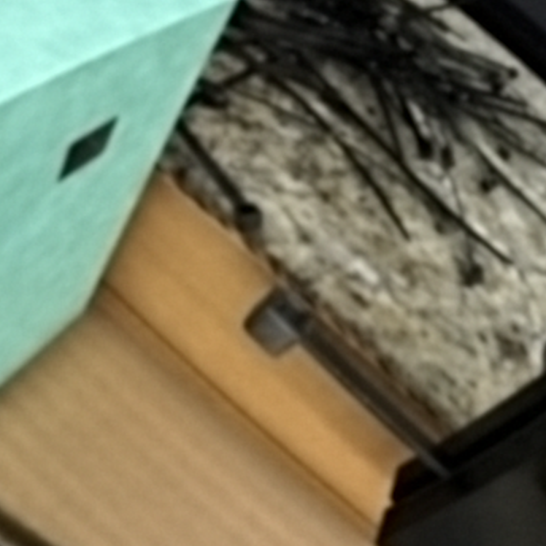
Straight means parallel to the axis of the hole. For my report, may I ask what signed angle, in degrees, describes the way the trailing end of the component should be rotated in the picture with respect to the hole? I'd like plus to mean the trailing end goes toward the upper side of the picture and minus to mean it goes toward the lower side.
+3.0°
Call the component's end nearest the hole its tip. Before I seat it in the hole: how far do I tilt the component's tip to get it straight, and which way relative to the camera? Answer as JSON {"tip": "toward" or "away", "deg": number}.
{"tip": "away", "deg": 2.2}
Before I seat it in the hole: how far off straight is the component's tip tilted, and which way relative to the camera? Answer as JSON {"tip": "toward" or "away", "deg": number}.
{"tip": "toward", "deg": 2.2}
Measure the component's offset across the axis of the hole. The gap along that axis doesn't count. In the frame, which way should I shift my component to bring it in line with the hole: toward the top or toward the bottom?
top
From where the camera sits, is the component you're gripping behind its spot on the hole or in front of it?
Behind
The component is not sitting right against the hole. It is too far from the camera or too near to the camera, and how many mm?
Too far from the camera, by 3.4 mm.
